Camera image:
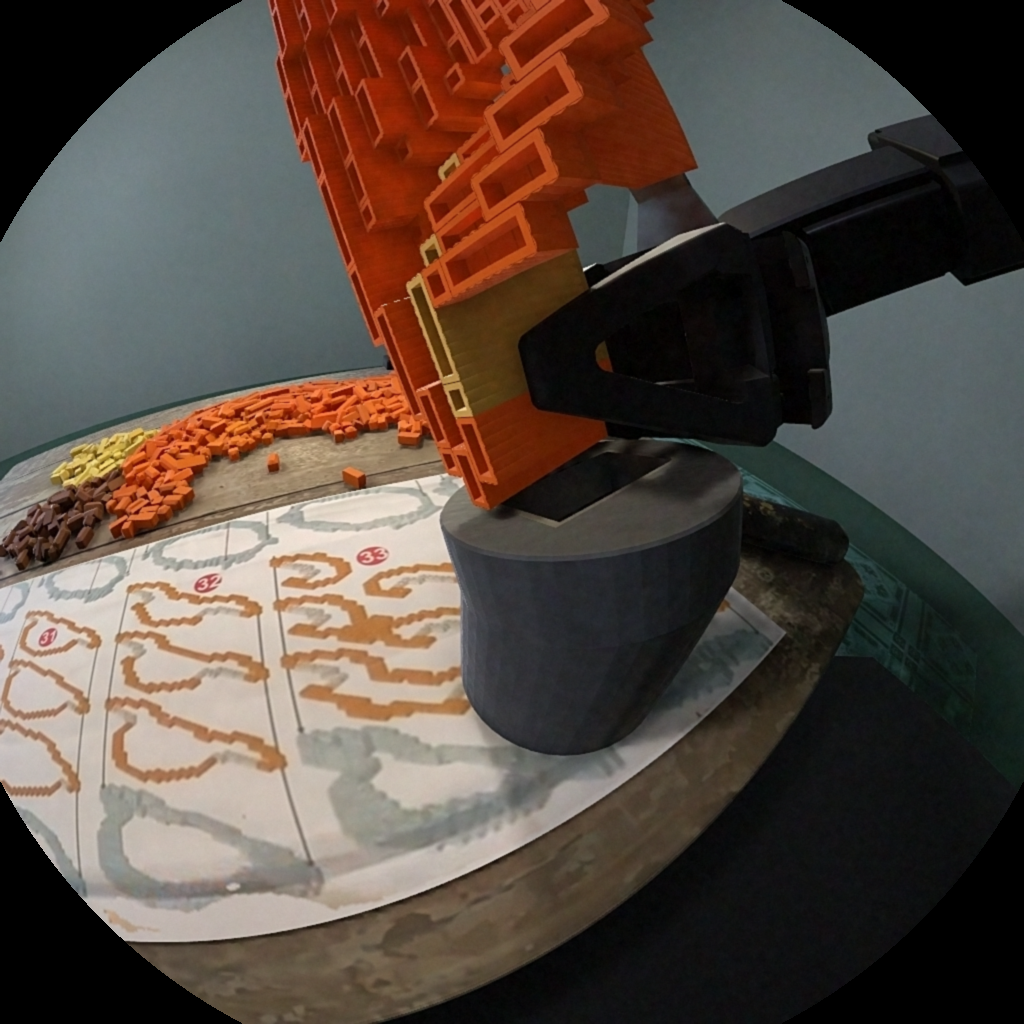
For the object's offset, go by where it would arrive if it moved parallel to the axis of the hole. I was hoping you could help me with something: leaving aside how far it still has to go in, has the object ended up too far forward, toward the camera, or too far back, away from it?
forward
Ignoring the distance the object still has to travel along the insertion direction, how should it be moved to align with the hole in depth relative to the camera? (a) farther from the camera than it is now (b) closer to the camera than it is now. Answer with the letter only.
a
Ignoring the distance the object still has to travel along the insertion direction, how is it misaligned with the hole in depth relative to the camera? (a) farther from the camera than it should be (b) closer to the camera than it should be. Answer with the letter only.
b
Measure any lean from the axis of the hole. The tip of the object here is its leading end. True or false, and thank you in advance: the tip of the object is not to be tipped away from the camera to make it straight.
True
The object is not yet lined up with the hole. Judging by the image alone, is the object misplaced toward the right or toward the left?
Toward the left
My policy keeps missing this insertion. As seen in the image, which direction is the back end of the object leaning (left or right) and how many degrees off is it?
Left, 6 degrees
